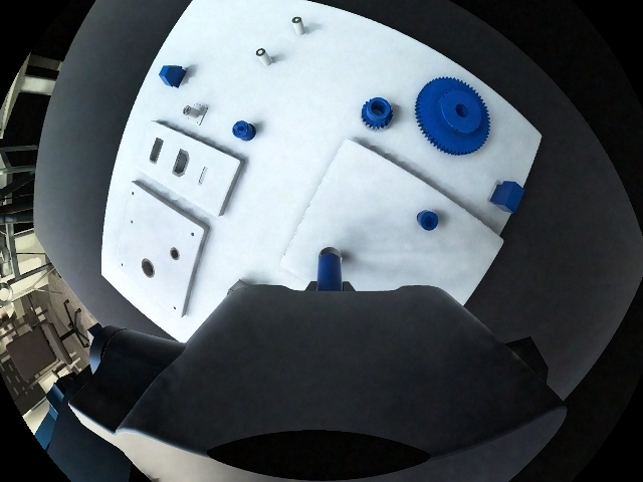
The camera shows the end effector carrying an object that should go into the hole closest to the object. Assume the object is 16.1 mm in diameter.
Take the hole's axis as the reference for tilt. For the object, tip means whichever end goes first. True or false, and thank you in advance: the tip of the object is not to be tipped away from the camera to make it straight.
False
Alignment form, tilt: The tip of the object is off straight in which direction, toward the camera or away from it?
The tip is off straight by 20° toward the camera.
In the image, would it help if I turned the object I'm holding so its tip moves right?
Yes
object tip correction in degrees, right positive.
9
